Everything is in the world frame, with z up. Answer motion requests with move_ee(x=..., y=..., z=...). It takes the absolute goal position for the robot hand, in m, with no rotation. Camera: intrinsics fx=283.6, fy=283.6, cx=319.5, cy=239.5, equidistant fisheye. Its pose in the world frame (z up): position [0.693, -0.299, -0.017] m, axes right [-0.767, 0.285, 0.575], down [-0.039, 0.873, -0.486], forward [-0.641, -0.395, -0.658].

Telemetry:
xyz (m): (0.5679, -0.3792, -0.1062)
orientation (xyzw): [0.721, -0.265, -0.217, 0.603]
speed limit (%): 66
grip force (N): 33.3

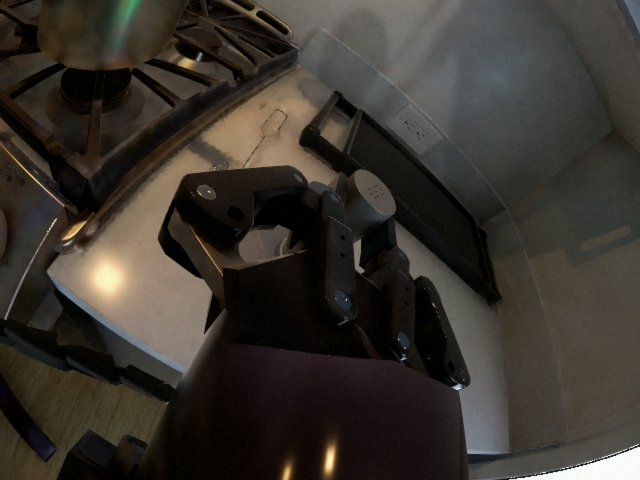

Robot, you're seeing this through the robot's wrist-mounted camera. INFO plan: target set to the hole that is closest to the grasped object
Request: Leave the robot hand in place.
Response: move_ee(x=0.5679, y=-0.3792, z=-0.1062)
